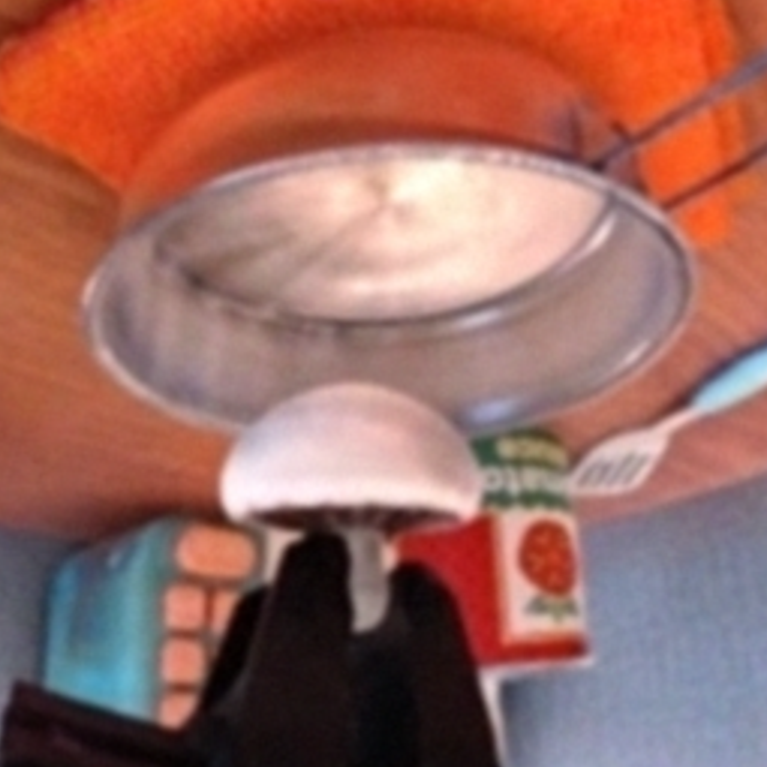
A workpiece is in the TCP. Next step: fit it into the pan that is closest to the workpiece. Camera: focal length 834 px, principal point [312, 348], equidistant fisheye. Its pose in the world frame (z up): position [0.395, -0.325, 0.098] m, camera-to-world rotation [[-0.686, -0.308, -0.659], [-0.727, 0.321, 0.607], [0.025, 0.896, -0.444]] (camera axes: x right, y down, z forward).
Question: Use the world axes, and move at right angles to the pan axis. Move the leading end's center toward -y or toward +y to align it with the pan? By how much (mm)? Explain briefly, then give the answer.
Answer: Move to the right ≈ 6.4 mm, along [-0.62, -0.78, 0.00]
Move away from the viewer ≈ -16.2 mm, along [-0.78, 0.62, 0.00]
y: 6.4 × -0.78 + -16.2 × 0.62 = -15.0 mm
=> -y, 15.0 mm
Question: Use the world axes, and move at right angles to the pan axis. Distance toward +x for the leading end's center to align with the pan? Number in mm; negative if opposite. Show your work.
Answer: Move to the right ≈ 6.4 mm, along [-0.62, -0.78, 0.00]
Move away from the viewer ≈ -16.2 mm, along [-0.78, 0.62, 0.00]
x: 6.4 × -0.62 + -16.2 × -0.78 = 8.7 mm
=> +8.7
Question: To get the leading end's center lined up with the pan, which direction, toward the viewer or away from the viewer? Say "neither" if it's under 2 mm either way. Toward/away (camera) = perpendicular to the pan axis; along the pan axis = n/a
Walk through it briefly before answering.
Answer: Leading end at [352, 387], pan at [387, 345]
Gap along the axis ≈ 0.1 mm
Pushed straight in, it lands at [352, 387]
Its miss has a component of 39.8 px away from the viewer
Scale that way ≈ 2.46 px/mm
Offset = 39.8 / 2.46 = 16.2 mm
=> toward
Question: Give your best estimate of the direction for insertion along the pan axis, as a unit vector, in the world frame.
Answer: [0.00, 0.00, -1.00]
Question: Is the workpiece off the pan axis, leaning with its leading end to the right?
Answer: yes
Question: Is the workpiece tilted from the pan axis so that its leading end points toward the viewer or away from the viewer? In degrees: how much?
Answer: toward, 7 degrees
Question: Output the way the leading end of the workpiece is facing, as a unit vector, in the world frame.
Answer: [0.06, -0.11, -0.99]
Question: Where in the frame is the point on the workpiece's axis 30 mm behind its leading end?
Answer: [351, 554]
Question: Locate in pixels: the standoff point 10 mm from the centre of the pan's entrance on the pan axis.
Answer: [391, 402]
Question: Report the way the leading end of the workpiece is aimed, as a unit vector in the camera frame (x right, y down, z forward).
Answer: [0.02, -0.94, 0.33]
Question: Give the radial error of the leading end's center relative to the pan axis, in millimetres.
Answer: 17.4 mm
